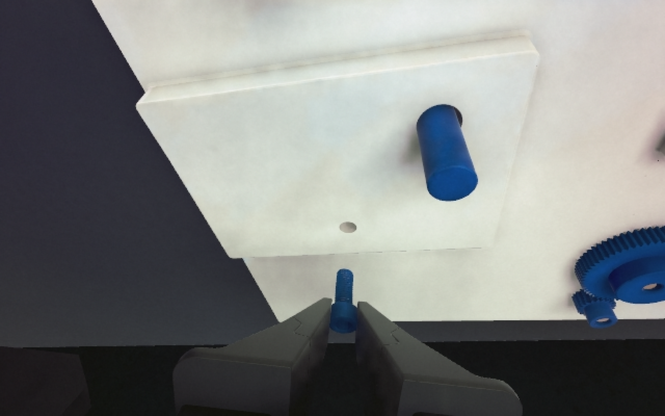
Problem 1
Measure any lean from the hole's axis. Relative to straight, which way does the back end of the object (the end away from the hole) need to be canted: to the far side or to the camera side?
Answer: Far side

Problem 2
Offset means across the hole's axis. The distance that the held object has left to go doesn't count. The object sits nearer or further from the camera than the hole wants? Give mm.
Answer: Further, 1.8 mm.

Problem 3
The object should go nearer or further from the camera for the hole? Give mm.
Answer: Nearer, 1.8 mm.
